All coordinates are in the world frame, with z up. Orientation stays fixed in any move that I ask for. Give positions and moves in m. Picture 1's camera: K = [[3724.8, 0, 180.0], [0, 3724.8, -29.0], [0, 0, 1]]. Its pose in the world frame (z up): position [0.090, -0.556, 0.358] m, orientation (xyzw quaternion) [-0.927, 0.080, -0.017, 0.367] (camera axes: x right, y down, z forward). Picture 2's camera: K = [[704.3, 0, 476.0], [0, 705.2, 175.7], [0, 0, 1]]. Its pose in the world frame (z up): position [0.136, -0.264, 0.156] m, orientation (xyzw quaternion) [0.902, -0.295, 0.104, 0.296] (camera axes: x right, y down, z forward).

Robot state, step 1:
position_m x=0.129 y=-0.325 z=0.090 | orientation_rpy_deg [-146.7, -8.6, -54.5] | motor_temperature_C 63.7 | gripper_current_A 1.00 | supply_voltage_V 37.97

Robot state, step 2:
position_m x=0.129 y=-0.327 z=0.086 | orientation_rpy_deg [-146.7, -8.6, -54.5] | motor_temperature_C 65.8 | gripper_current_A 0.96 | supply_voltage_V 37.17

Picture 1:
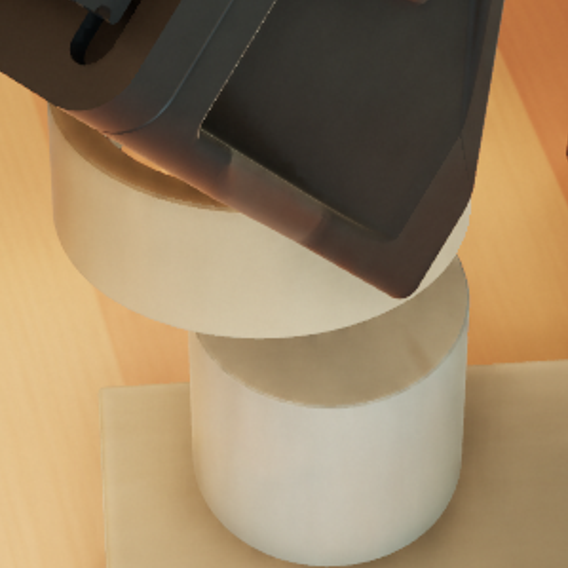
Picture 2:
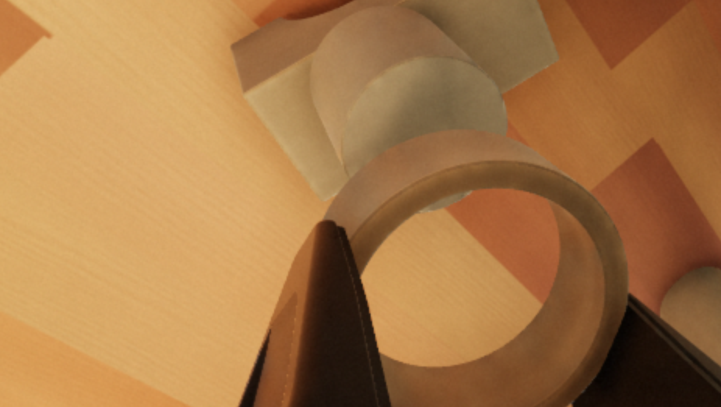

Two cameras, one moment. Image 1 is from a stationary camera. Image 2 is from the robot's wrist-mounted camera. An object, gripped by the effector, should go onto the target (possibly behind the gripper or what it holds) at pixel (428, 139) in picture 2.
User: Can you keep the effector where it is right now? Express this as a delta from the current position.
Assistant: x=0.000 y=0.000 z=0.000
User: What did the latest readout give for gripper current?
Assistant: 0.96 A
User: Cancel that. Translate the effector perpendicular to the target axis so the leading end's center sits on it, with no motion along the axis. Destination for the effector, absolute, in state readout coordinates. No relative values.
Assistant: x=0.137 y=-0.321 z=0.086
